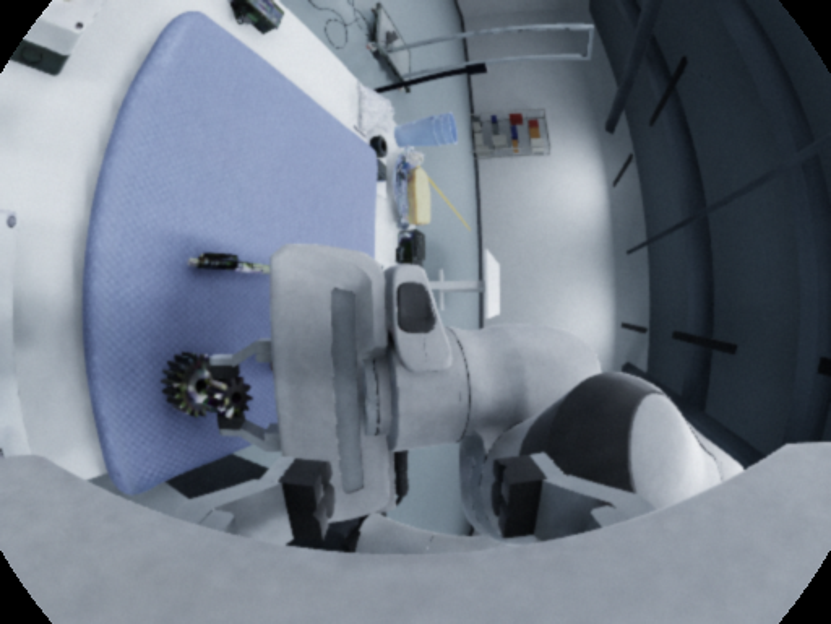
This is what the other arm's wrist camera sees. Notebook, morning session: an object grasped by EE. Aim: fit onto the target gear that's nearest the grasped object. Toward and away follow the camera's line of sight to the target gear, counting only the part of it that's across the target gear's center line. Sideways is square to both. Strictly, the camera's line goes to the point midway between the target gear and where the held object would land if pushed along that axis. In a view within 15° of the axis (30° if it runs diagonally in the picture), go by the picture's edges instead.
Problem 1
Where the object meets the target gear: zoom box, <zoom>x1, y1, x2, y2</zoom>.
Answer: <zoom>120, 320, 290, 490</zoom>
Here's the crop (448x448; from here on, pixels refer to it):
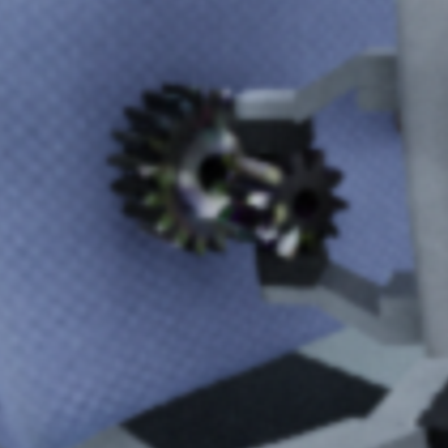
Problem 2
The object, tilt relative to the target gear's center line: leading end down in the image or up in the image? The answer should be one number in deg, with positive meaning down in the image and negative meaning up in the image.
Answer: -1
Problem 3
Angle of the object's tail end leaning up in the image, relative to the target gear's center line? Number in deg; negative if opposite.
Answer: -1
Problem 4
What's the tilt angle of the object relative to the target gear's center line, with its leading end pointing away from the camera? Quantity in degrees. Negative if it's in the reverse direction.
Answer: +3
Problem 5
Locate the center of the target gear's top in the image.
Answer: (215, 174)
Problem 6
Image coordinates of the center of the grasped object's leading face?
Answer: (255, 188)
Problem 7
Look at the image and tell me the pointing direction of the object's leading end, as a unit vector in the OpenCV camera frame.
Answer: [-0.92, 0.00, 0.39]
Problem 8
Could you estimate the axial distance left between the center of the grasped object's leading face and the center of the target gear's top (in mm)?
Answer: 23.5 mm
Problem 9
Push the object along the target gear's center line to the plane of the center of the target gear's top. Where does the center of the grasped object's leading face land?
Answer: (210, 176)
